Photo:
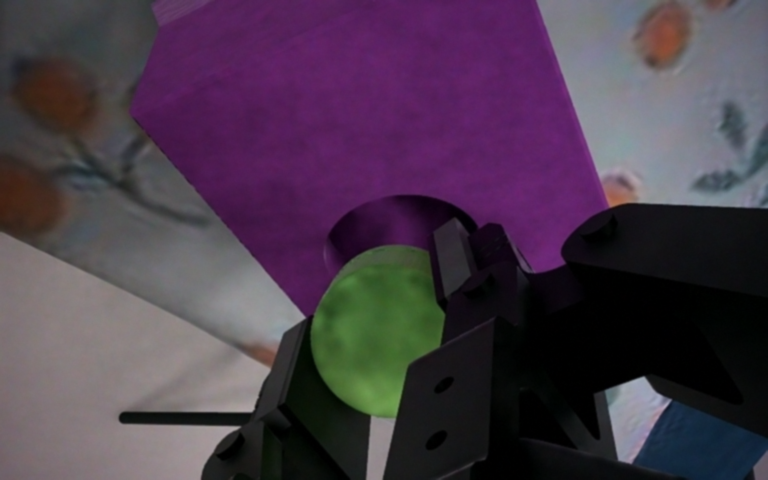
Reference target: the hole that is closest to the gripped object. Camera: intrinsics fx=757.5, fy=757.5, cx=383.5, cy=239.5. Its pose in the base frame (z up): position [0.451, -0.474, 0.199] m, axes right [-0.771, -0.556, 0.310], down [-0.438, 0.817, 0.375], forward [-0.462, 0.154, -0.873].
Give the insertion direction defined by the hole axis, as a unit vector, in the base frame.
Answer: [0.00, -0.45, -0.89]

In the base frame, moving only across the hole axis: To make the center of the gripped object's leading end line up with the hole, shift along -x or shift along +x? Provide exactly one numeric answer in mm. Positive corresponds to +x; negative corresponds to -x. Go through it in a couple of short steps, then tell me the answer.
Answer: Move right ≈ 2.0 mm, along [-0.74, -0.60, 0.31]
Move to the far side ≈ -4.4 mm, along [-0.68, 0.66, -0.33]
x: 2.0 × -0.74 + -4.4 × -0.68 = 1.5 mm
So: 1.5

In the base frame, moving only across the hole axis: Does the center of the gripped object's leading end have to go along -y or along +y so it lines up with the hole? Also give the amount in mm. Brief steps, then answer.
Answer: Move right ≈ 2.0 mm, along [-0.74, -0.60, 0.31]
Move to the far side ≈ -4.4 mm, along [-0.68, 0.66, -0.33]
y: 2.0 × -0.6 + -4.4 × 0.66 = -4.1 mm
So: -y, 4.1 mm

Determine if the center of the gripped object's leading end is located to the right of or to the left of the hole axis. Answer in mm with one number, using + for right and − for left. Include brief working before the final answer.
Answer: Leading end at (398, 317), hole at (404, 254)
Gap along the axis ≈ 13.3 mm
Pushed straight in, it lands at (395, 269)
Its miss has a component of 9.3 px left
Scale that way ≈ 4.67 px/mm
Offset = 9.3 / 4.67 = 2.0 mm
So: -2.0

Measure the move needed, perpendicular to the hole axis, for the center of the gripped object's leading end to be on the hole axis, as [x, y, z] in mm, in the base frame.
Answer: [1.5, -4.1, 2.1]

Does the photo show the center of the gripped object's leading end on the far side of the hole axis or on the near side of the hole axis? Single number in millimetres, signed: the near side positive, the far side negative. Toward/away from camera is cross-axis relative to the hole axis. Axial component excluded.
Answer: -4.4

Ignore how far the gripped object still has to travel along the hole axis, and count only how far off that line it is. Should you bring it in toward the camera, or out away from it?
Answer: In toward the camera

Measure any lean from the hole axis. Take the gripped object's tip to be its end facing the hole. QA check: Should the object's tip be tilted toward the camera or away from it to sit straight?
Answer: The tip should be tilted 34° toward the camera.

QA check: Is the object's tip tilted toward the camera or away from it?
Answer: The tip is tilted 34° away from the camera.

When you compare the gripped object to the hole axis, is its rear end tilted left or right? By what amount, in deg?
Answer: left, 6°

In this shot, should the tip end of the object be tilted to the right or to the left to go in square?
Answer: It should be tilted to the left.

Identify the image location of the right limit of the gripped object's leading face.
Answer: (473, 315)

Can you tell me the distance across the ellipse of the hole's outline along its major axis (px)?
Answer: 161 px

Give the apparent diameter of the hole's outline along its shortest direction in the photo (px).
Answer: 111 px

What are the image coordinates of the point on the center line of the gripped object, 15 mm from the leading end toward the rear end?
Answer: (390, 341)

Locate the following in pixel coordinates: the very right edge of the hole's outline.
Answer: (484, 250)

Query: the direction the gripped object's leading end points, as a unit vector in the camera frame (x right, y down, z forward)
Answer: [0.11, -0.19, 0.98]

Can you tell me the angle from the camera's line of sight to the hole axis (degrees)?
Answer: 46°

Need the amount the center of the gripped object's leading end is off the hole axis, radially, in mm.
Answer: 4.9 mm
